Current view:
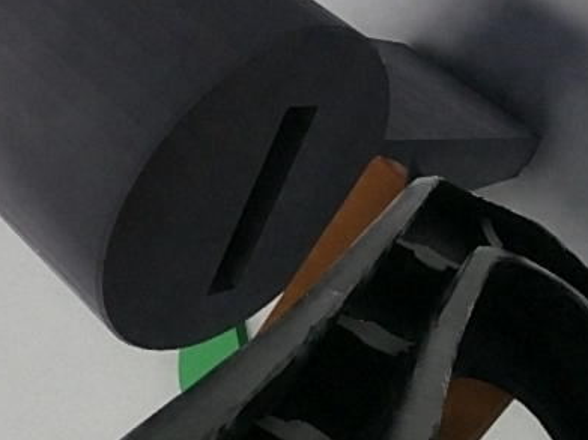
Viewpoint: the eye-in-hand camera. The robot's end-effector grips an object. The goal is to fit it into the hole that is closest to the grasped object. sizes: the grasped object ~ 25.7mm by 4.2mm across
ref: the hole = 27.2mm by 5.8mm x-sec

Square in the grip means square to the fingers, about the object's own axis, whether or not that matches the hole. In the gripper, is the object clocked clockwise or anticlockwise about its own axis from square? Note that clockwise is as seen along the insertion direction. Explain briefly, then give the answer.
Across its leading end, its midline runs from (258, 344) to (385, 155)
Square in the fingers, that would run from (273, 341) to (370, 154)
So it's rolled about 12° clockwise
=> clockwise
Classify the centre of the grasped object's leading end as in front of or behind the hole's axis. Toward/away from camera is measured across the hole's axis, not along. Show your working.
Leading end at (318, 254), hole at (259, 205)
Gap along the axis ≈ 13.2 mm
Pushed straight in, it lands at (238, 186)
Its miss has a component of 29.1 px toward the viewer
Scale that way ≈ 4.37 px/mm
Offset = 29.1 / 4.37 = 6.7 mm
=> in front
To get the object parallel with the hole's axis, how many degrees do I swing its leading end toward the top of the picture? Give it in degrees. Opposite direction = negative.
-3
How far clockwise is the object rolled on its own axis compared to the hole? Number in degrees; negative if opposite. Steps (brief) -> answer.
Across its leading end, its midline runs from (258, 344) to (385, 155)
Matched to the hole, that would run from (273, 342) to (371, 154)
So it's rolled about 11° clockwise
=> 11
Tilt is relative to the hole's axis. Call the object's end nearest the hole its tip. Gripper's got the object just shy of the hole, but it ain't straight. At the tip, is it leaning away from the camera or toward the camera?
Away
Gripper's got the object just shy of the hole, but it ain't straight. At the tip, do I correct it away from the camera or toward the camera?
Toward
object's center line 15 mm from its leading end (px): (413, 346)
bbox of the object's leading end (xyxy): [247, 152, 395, 345]
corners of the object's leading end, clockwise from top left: (374, 152), (395, 158), (270, 343), (247, 345)
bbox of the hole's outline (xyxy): [205, 105, 319, 296]
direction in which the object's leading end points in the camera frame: [-0.64, -0.64, 0.43]
